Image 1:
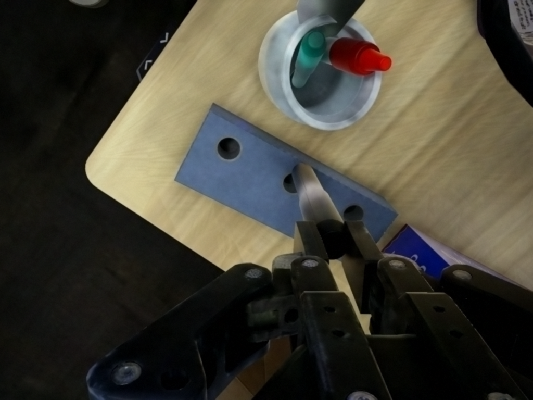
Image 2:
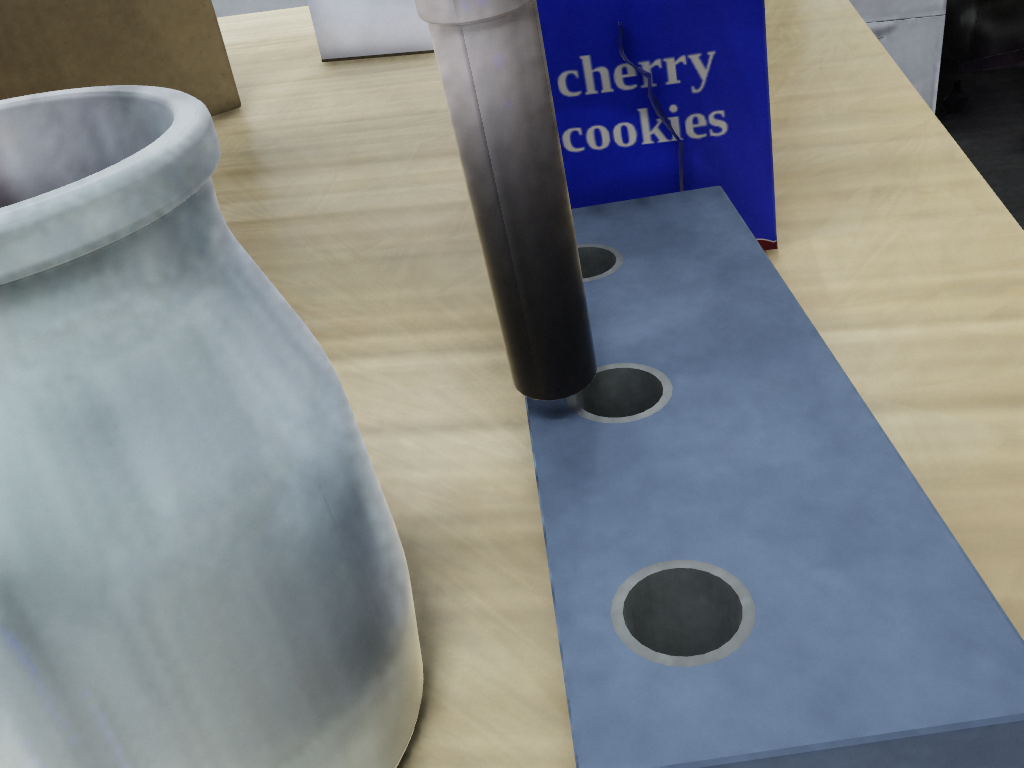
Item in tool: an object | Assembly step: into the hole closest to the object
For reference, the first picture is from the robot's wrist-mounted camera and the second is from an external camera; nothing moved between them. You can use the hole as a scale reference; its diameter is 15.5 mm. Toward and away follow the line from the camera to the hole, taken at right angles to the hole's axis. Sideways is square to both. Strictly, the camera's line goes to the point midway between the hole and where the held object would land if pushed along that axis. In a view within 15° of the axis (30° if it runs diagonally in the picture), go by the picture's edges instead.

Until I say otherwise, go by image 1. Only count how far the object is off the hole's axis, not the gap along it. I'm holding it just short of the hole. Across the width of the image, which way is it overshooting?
To the right.

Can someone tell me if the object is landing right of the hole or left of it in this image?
It's landing right of it.

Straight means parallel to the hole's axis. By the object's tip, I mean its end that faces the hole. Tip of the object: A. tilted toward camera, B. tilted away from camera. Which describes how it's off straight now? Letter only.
B

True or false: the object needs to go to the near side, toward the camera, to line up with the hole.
False

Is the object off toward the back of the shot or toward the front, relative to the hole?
Toward the front
